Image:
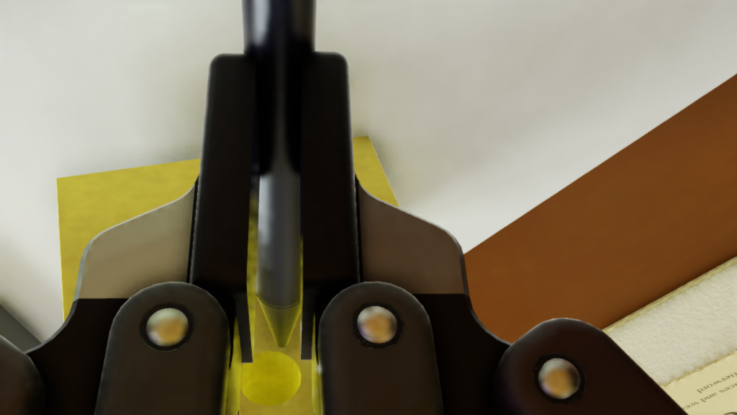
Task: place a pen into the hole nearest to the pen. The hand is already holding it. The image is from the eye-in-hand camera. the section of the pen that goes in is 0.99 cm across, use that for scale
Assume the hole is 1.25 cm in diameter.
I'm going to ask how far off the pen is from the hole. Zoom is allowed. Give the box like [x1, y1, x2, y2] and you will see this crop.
[110, 155, 370, 415]
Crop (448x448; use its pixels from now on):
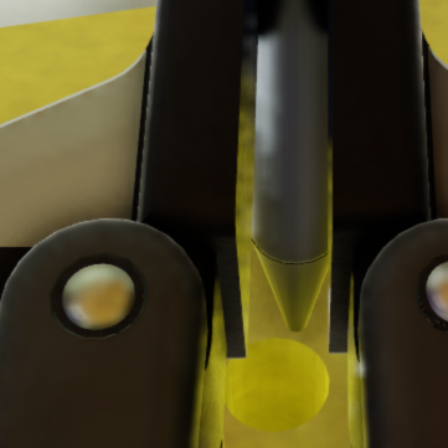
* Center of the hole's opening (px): x=275, y=383
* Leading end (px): x=296, y=323
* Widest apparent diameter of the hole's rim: 108 px
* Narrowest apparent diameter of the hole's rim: 93 px
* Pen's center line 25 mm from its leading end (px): x=295, y=193
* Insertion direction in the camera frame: [-0.08, 0.68, 0.73]
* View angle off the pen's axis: 33°
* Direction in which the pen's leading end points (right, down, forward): [-0.07, 0.68, 0.73]
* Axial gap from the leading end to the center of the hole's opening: 3.3 mm
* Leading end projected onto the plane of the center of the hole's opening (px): x=296, y=338
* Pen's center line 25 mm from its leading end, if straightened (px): x=298, y=191
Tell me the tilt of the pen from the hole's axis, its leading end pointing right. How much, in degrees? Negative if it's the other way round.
1
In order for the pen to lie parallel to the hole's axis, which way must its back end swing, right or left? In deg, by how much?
Right, 1°
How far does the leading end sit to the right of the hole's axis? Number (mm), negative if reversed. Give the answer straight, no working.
2.5
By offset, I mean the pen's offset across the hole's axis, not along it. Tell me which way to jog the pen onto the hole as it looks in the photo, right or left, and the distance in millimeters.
Left, 2.5 millimeters
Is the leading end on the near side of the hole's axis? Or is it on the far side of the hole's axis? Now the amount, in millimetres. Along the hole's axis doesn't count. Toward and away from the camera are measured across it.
Far side, 6.2 mm
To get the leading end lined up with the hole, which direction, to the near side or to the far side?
Near side
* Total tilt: 1°
